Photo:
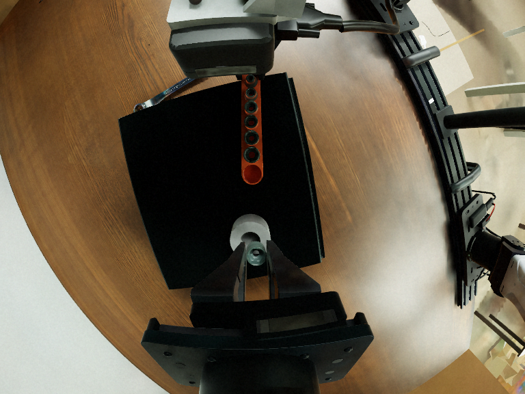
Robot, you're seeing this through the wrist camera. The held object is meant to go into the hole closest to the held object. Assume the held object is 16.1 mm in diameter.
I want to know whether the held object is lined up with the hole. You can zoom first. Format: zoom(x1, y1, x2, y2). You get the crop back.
zoom(210, 190, 310, 290)
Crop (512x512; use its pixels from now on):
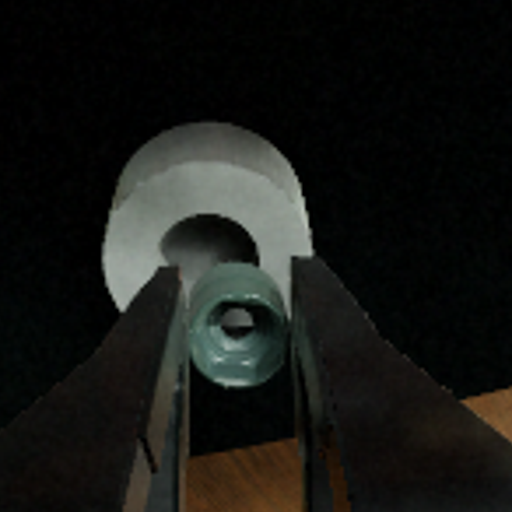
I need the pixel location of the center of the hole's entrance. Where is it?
(207, 262)
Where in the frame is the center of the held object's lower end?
(235, 307)
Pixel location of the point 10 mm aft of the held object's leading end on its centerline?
(237, 324)
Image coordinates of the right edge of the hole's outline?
(259, 261)
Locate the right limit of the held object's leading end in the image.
(283, 307)
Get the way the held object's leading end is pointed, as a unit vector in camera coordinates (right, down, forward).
[-0.06, -0.04, 1.00]
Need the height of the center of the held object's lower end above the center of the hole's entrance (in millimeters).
14.4
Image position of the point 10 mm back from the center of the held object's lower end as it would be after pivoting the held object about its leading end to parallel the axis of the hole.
(236, 334)
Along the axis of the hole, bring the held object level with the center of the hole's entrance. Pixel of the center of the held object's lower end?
(234, 273)
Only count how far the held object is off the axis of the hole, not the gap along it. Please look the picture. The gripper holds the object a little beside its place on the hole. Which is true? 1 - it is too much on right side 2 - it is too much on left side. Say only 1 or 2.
1
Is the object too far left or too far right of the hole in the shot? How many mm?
Right, 4.7 mm
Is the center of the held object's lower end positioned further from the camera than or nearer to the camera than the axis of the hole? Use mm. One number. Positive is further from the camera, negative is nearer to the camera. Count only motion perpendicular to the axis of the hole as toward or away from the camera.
2.3
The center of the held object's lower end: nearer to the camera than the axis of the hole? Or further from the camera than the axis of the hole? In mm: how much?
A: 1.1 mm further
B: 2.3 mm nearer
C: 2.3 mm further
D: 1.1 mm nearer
C
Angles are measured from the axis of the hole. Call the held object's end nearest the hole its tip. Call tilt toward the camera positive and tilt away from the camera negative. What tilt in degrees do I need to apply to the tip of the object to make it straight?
+9°
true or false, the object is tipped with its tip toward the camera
false
